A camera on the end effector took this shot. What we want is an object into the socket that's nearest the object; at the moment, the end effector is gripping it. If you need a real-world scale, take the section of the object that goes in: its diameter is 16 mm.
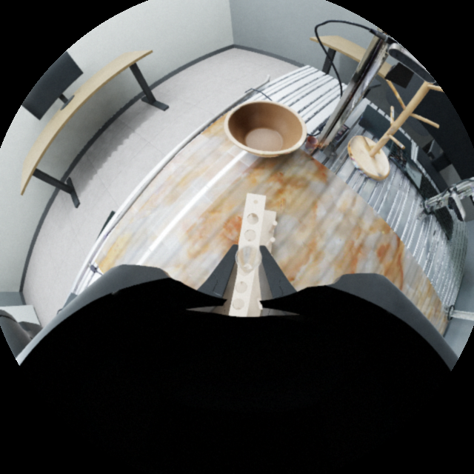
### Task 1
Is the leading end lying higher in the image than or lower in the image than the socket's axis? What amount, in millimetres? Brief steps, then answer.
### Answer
Leading end at [247, 268], socket at [244, 270]
Gap along the axis ≈ 1.5 mm
Pushed straight in, it lands at [247, 268]
Its miss has a component of 1.7 px up in the image
Scale that way ≈ 0.61 px/mm
Offset = 1.7 / 0.61 = 2.8 mm
Final answer: higher, 2.8 mm

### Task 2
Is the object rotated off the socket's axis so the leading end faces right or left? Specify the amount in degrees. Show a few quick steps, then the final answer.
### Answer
Leading end at [247, 268]
50 mm back along its center line: [247, 266]
If it were straight, that would be at [247, 269]
The difference has a component of 0.4 px right
At about 0.75 px/mm, that's 0.4 / 0.75 = 0.5 mm
Its tail end leans asin(0.5 / 50) = 1° that way, so its leading end points left
Final answer: left, 1 degree

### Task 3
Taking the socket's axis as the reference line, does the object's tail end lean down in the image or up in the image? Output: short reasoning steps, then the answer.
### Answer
Leading end at [247, 268]
50 mm back along its center line: [247, 266]
If it were straight, that would be at [247, 269]
The difference has a component of 2.1 px up in the image
At about 0.75 px/mm, that's 2.1 / 0.75 = 2.8 mm
Its tail end leans asin(2.8 / 50) = 3° that way, so its leading end points down in the image
Final answer: up

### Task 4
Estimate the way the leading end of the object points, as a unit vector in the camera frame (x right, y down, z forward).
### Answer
[0.05, 0.22, 0.97]

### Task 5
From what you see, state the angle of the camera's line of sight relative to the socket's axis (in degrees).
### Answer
2 degrees

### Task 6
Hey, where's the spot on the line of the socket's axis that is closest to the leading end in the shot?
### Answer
[244, 270]
